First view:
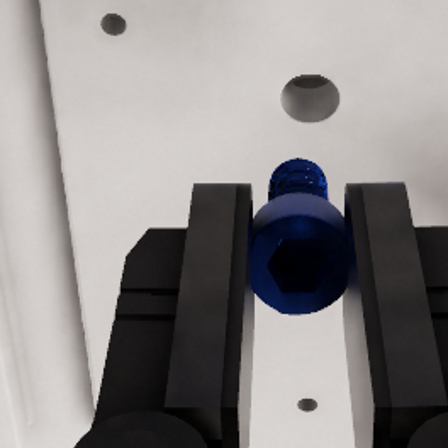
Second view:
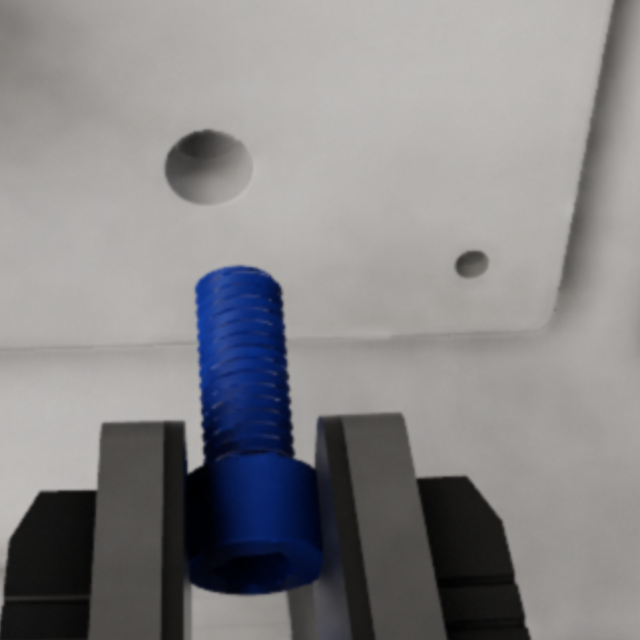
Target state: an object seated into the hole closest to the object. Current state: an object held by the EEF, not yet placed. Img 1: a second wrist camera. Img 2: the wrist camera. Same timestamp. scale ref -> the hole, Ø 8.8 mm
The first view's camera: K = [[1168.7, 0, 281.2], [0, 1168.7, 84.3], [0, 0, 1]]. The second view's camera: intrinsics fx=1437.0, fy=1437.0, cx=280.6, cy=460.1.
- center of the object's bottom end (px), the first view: (298, 185)
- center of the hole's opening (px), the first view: (310, 99)
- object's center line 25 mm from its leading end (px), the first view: (298, 255)
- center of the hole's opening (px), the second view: (209, 169)
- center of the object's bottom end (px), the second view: (238, 288)
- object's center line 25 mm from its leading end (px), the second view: (254, 535)
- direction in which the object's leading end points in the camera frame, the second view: [-0.07, -0.89, 0.44]
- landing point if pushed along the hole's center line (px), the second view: (227, 168)
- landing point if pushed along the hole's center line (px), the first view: (297, 99)

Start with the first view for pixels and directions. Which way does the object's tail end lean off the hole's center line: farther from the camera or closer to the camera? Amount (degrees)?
closer, 20 deg

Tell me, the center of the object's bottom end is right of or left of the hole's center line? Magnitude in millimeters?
left, 1.9 mm

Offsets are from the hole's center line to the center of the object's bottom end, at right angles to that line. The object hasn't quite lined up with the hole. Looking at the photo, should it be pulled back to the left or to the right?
It should be pulled back to the right.
